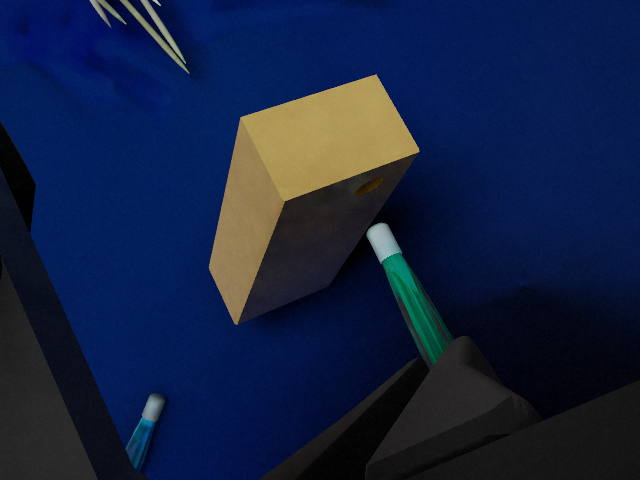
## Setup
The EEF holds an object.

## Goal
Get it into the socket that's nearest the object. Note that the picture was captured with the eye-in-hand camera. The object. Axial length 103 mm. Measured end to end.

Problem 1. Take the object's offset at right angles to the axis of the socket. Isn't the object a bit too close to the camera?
No
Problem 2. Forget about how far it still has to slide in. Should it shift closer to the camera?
Yes
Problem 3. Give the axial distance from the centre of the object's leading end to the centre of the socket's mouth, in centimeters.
0.6 cm
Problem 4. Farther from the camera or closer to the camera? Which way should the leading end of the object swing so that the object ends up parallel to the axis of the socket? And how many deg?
closer, 1.9 degrees
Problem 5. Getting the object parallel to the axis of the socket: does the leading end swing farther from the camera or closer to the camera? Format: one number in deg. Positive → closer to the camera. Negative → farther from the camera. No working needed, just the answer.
1.9
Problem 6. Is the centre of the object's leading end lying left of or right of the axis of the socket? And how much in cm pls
left, 0.3 cm
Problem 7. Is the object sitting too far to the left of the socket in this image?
Yes
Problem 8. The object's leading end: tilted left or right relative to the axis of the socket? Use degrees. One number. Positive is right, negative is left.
1.1
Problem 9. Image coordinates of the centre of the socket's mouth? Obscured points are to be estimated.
(369, 186)
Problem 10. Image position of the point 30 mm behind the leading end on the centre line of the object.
(436, 347)
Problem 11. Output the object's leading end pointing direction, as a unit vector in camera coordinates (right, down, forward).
[-0.42, -0.86, 0.29]
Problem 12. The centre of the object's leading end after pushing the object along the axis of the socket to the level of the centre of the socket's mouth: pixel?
(362, 203)
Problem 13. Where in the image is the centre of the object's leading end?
(374, 226)
